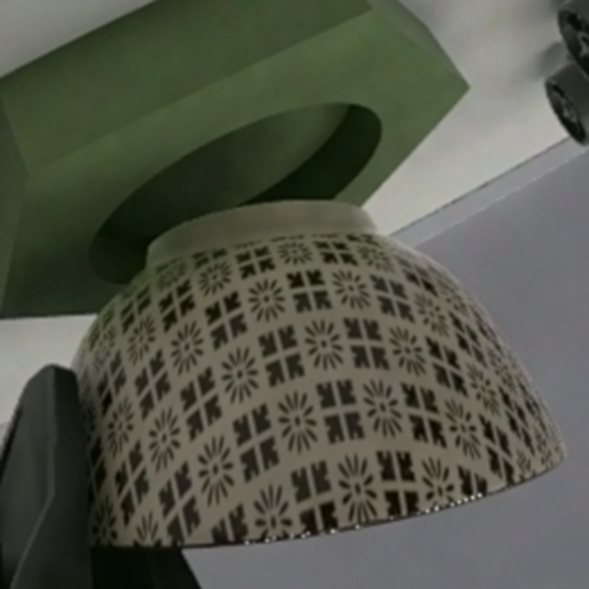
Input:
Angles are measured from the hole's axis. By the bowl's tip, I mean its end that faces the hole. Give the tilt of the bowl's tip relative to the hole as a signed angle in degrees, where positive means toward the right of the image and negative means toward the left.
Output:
+18°
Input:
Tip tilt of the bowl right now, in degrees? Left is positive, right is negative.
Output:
-18°
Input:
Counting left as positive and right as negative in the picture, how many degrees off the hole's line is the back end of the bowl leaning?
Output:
18°
